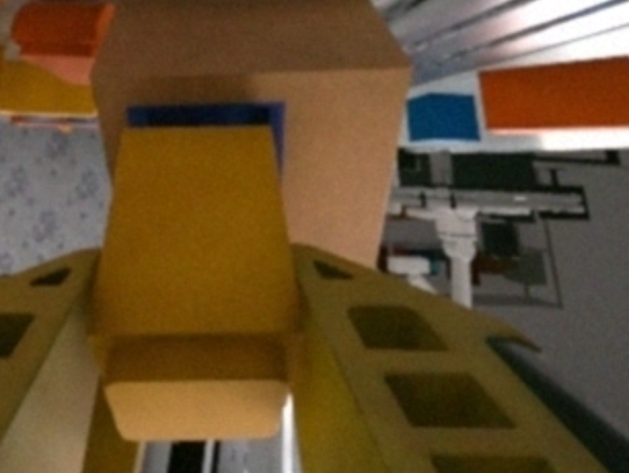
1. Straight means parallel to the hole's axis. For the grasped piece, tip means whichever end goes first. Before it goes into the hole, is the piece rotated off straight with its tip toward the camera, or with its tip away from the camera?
It's rotated with its tip toward the camera.

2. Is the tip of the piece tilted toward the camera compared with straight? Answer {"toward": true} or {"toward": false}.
{"toward": true}

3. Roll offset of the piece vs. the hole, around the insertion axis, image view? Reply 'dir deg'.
cw 2

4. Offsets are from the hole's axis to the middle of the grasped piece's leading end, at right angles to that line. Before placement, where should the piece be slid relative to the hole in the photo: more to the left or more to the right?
It should be slid more to the right.

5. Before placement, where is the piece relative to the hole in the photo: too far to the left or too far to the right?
It's too far to the left.

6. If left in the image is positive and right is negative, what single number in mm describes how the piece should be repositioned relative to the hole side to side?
-2.3 mm
